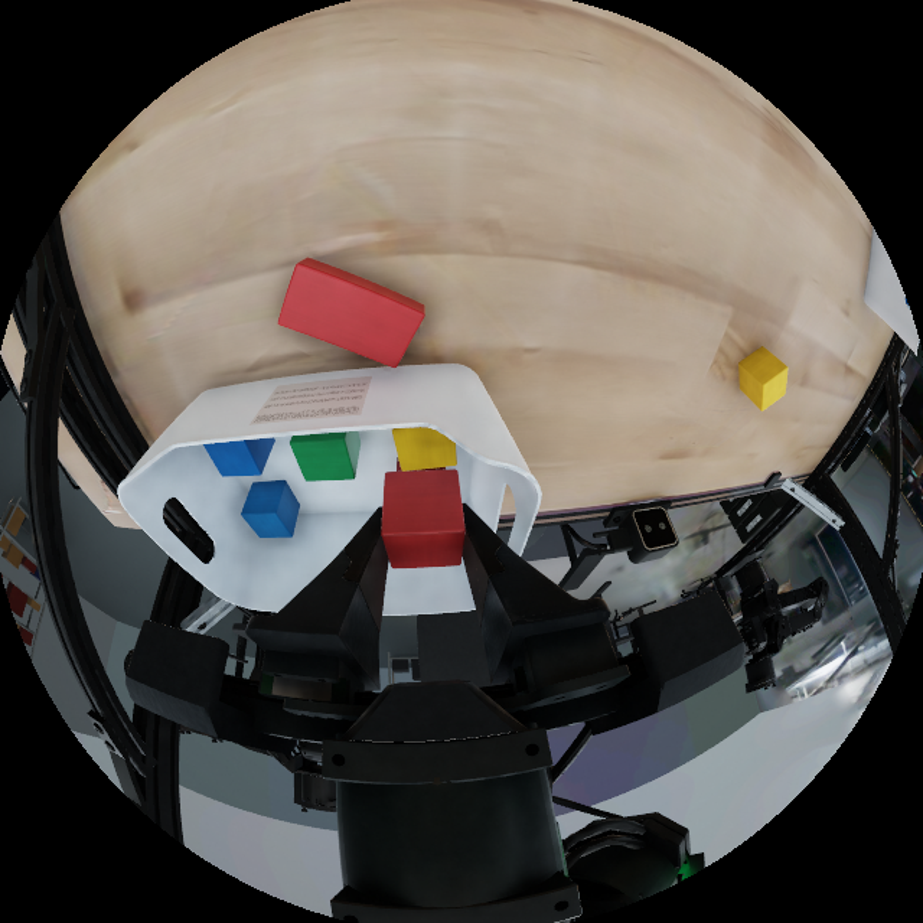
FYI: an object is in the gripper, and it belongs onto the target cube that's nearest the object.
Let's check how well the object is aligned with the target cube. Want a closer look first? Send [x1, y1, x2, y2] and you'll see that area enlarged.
[300, 390, 500, 590]
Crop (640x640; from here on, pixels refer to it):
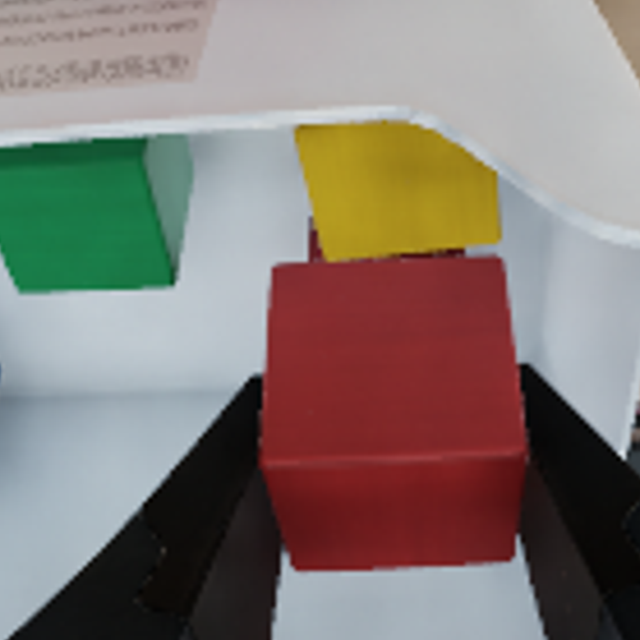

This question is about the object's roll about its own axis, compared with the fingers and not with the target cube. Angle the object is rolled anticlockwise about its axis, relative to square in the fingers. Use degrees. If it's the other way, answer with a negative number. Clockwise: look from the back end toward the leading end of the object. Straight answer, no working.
-1

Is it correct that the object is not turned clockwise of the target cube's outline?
No

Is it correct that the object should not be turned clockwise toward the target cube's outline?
Yes

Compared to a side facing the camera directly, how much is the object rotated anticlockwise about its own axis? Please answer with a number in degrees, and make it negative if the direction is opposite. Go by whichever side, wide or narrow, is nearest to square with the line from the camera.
1

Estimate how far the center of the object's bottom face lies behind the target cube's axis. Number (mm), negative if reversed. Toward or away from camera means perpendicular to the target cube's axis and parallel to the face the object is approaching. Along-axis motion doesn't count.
0

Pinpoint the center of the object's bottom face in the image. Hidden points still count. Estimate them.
(391, 326)

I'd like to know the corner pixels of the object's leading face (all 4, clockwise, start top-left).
(269, 259), (504, 250), (495, 383), (295, 391)

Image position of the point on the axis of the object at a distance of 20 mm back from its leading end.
(395, 451)

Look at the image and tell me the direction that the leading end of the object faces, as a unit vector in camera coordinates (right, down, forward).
[-0.10, -0.73, 0.67]

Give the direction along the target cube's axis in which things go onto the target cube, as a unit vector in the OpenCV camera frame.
[-0.11, -0.71, 0.70]

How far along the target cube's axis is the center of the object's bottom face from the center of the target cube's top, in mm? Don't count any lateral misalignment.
27 mm

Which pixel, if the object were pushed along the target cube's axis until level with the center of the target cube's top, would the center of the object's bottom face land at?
(387, 190)

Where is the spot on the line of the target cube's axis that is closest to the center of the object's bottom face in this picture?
(408, 326)

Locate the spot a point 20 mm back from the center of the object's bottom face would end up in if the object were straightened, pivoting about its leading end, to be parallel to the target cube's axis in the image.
(396, 448)

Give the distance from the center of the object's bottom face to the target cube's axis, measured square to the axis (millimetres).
2 mm
